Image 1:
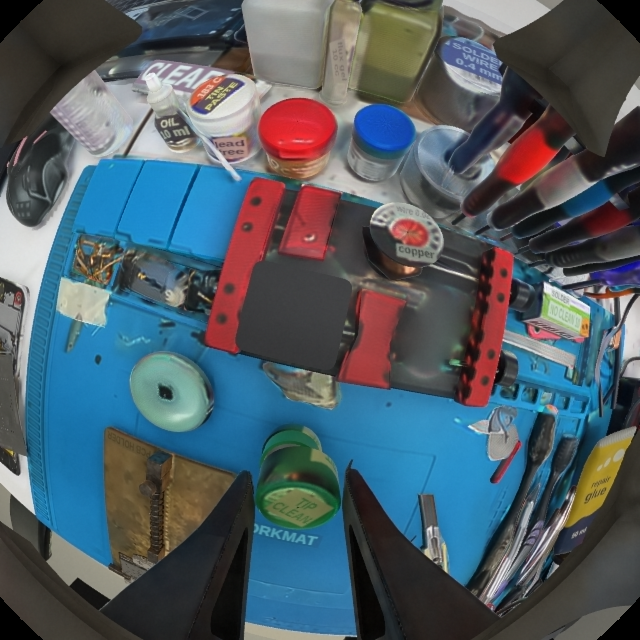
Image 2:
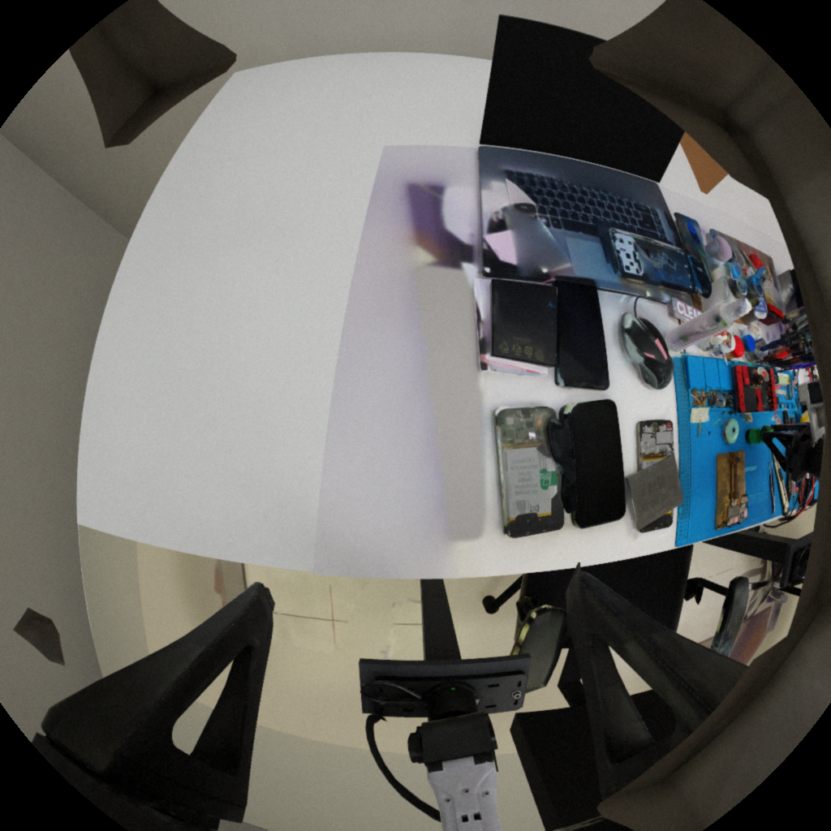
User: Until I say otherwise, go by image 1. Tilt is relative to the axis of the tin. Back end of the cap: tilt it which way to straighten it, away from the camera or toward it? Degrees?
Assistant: Toward the camera, 16°
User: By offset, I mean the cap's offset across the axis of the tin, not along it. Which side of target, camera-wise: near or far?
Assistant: Near.
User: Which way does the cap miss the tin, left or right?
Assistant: right
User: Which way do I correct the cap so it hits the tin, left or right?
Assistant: left
